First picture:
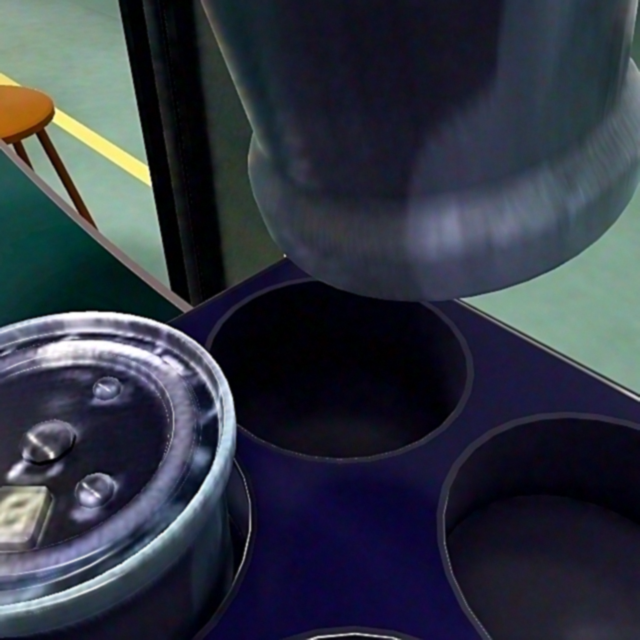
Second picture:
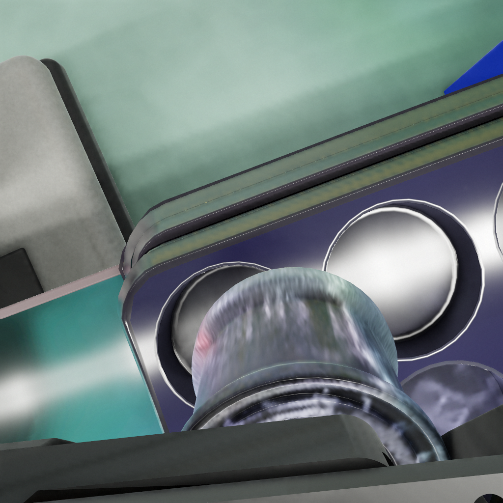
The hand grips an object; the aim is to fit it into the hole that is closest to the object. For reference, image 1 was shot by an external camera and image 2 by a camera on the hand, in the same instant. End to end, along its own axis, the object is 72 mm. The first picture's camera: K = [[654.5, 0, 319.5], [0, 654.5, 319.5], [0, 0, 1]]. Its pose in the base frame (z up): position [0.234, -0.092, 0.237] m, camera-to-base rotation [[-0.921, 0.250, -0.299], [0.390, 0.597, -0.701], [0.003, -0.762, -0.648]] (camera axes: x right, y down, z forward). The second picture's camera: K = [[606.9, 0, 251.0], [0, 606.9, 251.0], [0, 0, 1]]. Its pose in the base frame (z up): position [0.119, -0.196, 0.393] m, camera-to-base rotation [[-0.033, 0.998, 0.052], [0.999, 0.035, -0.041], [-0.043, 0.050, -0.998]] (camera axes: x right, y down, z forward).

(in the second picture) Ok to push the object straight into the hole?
Not yet. Tilt the object's rear end 16° up in the image, pivoting on its leading end. Shift the object 26 mm left and 8 mm down in the image. Then guide it straight in.
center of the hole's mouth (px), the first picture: (336, 355)
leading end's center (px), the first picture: (439, 166)
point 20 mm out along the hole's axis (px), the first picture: (338, 301)
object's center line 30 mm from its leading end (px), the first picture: (419, 14)
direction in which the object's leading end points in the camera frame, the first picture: [0.24, 0.63, 0.73]
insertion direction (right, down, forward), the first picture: [0.00, 0.76, 0.65]
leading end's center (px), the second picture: (292, 357)
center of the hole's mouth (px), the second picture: (233, 340)
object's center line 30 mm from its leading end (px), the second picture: (298, 405)
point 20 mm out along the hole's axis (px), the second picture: (230, 349)
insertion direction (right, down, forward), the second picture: [0.04, -0.05, 1.00]
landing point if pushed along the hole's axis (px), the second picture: (289, 324)
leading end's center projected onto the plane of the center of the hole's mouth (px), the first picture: (407, 410)
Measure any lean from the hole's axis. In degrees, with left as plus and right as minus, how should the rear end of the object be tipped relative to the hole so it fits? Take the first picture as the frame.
-13°
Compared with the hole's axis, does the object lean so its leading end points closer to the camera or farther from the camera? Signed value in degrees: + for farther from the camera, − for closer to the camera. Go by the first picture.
10
